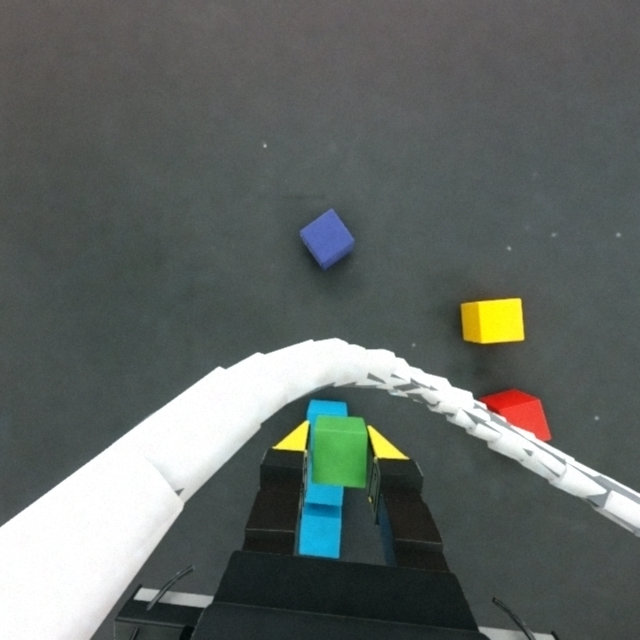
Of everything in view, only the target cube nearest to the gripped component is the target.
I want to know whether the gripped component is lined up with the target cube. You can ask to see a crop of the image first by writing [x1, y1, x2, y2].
[260, 350, 390, 480]
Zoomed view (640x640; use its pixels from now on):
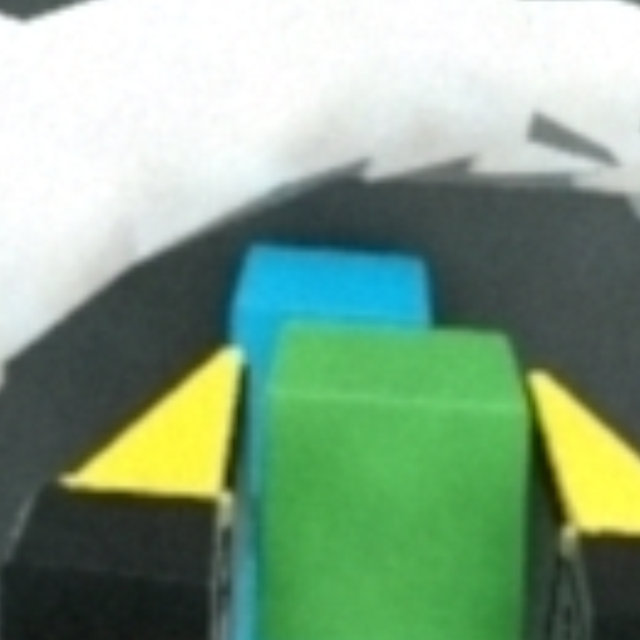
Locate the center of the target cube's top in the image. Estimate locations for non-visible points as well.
(325, 406)
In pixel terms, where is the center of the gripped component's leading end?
(388, 439)
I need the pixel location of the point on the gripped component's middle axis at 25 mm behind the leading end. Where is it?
(390, 516)
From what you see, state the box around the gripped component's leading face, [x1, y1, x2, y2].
[271, 318, 506, 564]
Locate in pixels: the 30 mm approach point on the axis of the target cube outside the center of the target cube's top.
(316, 497)
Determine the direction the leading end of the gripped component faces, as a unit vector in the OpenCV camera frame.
[0.06, 0.06, 1.00]
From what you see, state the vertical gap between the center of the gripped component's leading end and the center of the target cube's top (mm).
26.8 mm
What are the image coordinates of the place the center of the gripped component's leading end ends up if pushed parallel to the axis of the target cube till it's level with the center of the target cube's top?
(387, 365)
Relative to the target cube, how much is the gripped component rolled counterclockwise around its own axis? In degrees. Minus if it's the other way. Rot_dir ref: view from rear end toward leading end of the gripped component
1
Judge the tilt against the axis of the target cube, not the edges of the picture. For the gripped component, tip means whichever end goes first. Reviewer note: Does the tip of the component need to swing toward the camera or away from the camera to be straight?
The tip needs to swing 4° toward the camera.
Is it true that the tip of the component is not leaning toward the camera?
Yes
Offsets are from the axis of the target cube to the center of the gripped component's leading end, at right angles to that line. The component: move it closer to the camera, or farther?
Farther
